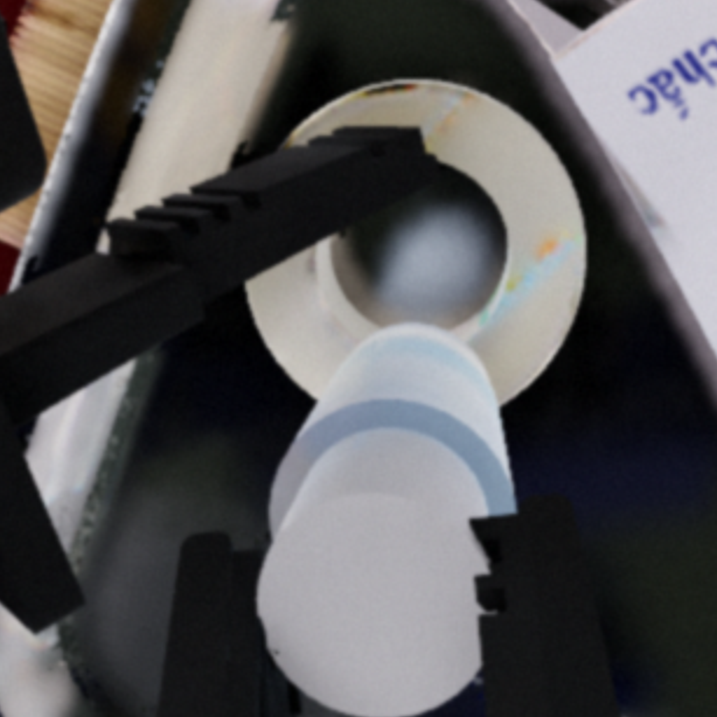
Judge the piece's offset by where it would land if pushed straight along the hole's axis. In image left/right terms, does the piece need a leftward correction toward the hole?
Yes
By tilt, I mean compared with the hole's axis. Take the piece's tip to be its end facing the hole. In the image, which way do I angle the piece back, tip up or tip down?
Tip up
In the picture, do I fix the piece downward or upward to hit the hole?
Fix it upward in the picture.
